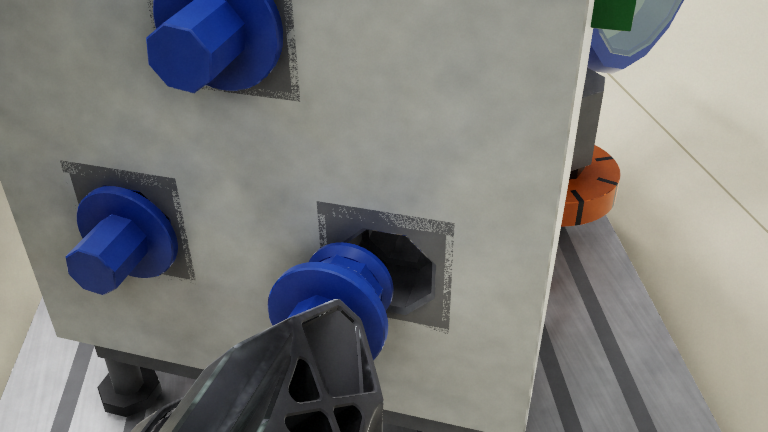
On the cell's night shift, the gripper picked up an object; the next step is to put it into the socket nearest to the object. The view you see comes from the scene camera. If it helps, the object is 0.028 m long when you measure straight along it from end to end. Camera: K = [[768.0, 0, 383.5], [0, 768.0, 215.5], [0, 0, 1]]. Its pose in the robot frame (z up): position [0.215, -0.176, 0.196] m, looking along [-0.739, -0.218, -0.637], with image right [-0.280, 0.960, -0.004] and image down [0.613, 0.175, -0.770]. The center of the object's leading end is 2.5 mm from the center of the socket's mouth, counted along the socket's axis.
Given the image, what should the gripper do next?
Tilt the object's rear end 4 degrees to the right and 5 degrees further from the camera, pivoting on its leading end. Move the object 5.4 mm to the right and 2.3 mm nearer to the camera. Then guide it straight in.
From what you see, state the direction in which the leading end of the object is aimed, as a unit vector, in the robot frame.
[-0.99, 0.03, -0.17]
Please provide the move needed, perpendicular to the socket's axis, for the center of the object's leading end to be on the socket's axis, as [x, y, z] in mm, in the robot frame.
[0.0, 5.9, 0.5]
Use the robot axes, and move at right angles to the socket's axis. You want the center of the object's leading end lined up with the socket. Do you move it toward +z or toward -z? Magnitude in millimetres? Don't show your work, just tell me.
+z, 0.5 mm
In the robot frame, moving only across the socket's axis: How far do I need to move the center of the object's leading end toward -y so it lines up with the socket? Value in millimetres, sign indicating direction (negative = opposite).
-5.9
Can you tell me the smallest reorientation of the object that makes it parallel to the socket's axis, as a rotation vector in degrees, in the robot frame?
[0, 6, 2]
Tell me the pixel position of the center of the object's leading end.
(353, 276)
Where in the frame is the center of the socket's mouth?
(385, 272)
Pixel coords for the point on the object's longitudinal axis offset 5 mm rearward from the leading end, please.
(344, 290)
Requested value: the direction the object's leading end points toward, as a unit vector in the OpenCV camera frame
[0.30, -0.47, 0.83]
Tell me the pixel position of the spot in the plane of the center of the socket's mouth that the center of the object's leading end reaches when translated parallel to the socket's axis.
(357, 268)
